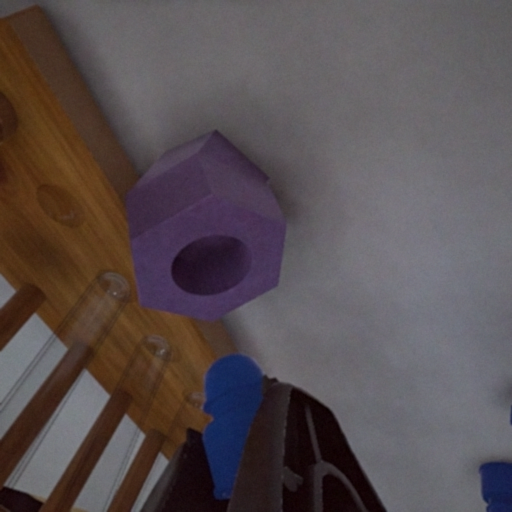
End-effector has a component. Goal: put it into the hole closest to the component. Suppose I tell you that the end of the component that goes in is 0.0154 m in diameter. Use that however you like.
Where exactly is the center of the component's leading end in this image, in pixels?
x=227, y=362
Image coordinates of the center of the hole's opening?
x=212, y=266
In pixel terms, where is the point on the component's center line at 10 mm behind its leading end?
x=245, y=416
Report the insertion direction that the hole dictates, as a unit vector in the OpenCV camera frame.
[-0.26, -0.66, 0.70]
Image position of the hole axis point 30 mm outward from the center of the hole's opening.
x=246, y=386
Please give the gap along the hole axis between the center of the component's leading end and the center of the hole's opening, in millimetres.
24 mm
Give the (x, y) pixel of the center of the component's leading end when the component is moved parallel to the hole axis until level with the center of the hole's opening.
x=203, y=269
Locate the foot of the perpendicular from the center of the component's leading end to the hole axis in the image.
x=238, y=359
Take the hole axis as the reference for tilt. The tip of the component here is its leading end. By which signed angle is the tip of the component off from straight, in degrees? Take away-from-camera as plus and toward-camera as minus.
-12.0°
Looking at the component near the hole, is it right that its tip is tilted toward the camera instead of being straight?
Yes
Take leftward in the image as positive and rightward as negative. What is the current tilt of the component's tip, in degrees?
3.4°
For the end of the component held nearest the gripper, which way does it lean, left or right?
right
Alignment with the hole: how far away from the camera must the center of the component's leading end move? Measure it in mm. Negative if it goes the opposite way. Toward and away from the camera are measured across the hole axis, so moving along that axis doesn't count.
0
